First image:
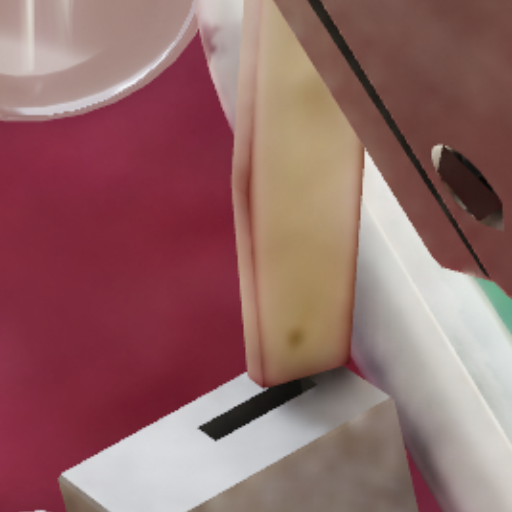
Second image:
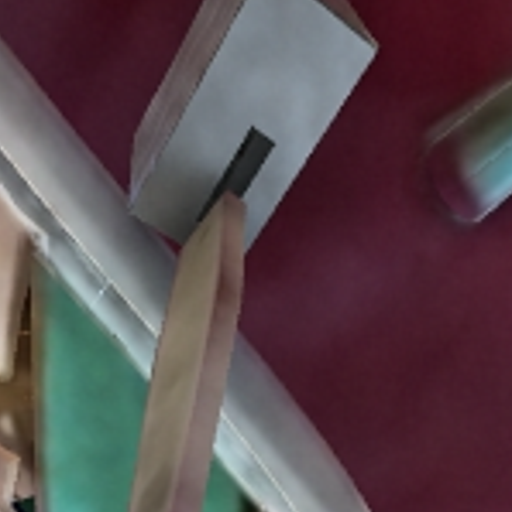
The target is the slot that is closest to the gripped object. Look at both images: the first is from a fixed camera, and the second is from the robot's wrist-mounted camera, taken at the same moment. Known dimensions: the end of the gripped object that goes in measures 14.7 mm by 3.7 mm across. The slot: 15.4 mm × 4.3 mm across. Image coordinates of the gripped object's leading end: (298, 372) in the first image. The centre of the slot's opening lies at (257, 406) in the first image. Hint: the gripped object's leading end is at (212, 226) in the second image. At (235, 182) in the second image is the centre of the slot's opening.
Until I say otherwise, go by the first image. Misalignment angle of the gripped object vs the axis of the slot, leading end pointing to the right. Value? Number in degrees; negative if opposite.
-13
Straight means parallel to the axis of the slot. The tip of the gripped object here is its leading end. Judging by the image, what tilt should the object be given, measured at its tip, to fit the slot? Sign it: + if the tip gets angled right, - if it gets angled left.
13°
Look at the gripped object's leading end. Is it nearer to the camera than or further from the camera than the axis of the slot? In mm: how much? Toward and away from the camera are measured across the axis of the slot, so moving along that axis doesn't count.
3.3 mm further
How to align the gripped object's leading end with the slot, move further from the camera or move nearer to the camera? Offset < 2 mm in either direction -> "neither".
nearer
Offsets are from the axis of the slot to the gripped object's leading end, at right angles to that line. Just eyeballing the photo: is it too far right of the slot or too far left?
It's too far right.
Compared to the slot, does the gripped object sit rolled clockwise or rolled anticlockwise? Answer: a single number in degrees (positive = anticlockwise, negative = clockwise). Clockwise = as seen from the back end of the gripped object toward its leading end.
-3
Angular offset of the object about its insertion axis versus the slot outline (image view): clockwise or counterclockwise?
clockwise
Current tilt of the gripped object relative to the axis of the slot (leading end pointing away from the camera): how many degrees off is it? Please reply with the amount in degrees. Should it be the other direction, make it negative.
-6
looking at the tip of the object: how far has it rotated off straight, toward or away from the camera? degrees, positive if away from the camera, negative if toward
-6°
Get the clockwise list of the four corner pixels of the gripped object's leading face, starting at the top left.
(246, 377), (334, 355), (350, 367), (261, 389)
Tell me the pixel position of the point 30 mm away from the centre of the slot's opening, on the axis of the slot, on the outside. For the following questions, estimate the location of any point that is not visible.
(208, 201)
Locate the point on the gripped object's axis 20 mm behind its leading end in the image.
(300, 224)
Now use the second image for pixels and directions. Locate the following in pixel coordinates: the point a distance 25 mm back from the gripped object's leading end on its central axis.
(194, 327)
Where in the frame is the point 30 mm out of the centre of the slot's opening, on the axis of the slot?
(246, 260)
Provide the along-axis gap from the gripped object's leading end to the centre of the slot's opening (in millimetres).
1.3
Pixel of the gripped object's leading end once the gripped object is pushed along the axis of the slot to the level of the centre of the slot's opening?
(212, 223)
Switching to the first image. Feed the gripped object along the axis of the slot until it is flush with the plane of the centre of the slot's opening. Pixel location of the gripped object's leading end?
(300, 380)
